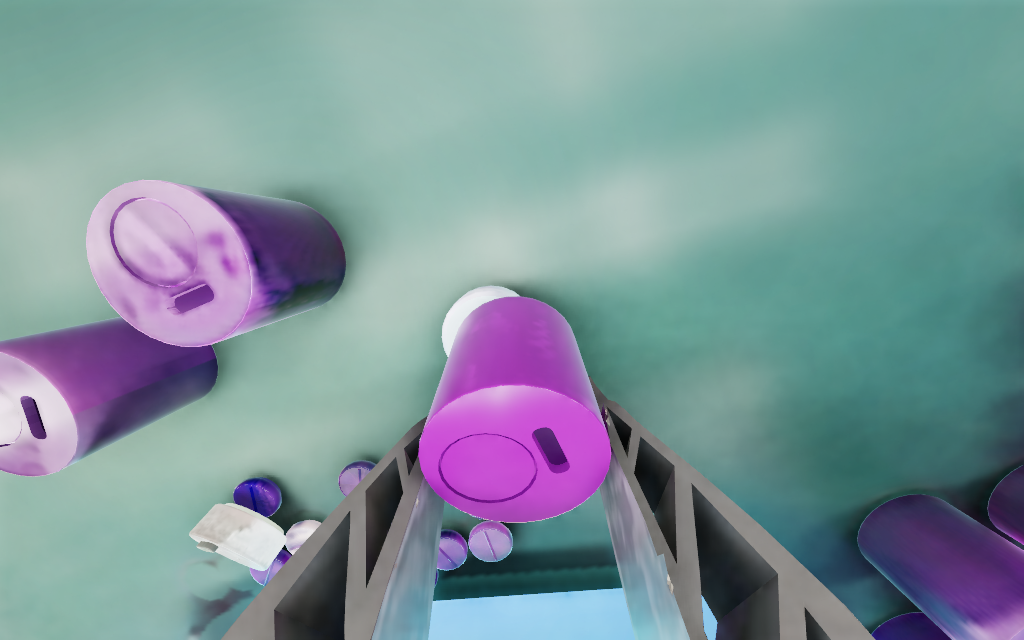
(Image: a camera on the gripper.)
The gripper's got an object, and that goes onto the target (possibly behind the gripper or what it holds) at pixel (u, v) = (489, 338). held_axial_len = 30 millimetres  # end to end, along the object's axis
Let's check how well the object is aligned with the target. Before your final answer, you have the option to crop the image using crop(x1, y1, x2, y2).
crop(380, 200, 700, 520)
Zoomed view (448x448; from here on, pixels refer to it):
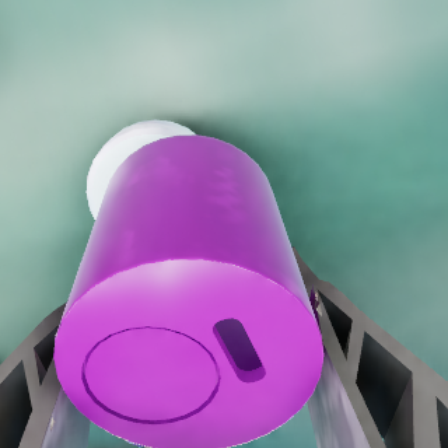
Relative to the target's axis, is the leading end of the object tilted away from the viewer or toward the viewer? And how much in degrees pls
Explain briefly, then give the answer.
If it were straight, the object would be seen about 20° from end-on
It's seen about 31° from end-on
Its tail end leans 31 - 20 = 11° away from the viewer, so its leading end points toward the viewer
Final answer: Toward, 11 degrees
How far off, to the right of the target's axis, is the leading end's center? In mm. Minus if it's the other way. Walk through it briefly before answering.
Leading end at (188, 213), target at (152, 193)
Gap along the axis ≈ 4.6 mm
Pushed straight on, it lands at (189, 203)
Its miss has a component of 37.9 px to the right
Scale that way ≈ 5.88 px/mm
Offset = 37.9 / 5.88 = 6.4 mm
Final answer: 6.4
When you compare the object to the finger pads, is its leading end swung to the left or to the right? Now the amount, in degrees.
Right, 1 degree
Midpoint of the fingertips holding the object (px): (186, 230)
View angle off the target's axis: 19 degrees
